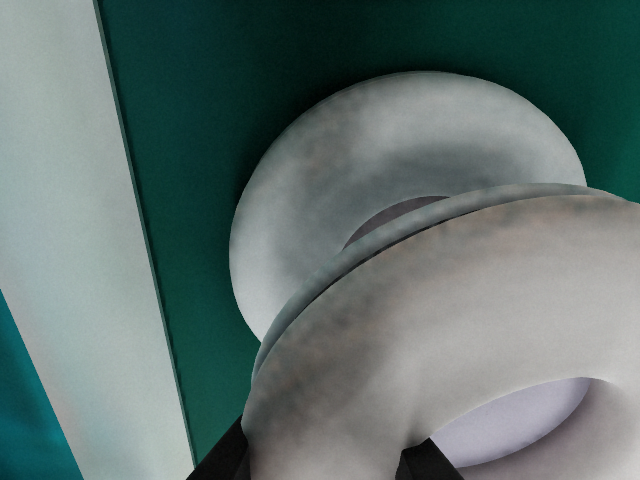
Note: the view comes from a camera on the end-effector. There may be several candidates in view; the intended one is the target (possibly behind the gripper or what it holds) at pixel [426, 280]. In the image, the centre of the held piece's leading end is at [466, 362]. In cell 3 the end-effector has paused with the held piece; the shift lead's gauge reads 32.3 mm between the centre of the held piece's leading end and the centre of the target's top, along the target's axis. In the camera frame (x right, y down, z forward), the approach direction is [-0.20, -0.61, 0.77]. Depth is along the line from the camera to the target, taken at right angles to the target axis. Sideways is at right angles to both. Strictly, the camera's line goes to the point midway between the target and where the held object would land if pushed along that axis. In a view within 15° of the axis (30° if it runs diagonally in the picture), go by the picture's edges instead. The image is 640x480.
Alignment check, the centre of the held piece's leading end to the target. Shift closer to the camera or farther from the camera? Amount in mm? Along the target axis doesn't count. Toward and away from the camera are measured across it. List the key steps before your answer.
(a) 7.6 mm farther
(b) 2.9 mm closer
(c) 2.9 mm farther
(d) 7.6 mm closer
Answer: Leading end at [466, 362], target at [426, 280]
Gap along the axis ≈ 32.3 mm
Pushed straight on, it lands at [416, 262]
Its miss has a component of 21.4 px closer to the camera
Scale that way ≈ 2.8 px/mm
Offset = 21.4 / 2.8 = 7.6 mm
=> a
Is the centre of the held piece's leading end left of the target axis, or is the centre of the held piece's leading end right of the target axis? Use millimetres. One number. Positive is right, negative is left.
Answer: -0.1
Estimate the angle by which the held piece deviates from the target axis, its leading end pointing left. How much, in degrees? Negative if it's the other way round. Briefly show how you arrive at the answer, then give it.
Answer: Leading end at [466, 362]
20 mm back along its center line: [508, 448]
If it were straight, that would be at [509, 447]
The difference has a component of 1.3 px left
At about 5.62 px/mm, that's 1.3 / 5.62 = 0.2 mm
Its back end leans asin(0.2 / 20) = 1° that way, so its leading end points right
=> -1
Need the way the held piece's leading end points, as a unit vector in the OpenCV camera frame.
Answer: [-0.19, -0.62, 0.77]
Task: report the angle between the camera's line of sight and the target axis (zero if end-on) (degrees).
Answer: 47
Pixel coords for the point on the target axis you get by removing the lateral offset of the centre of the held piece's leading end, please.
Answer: [476, 381]
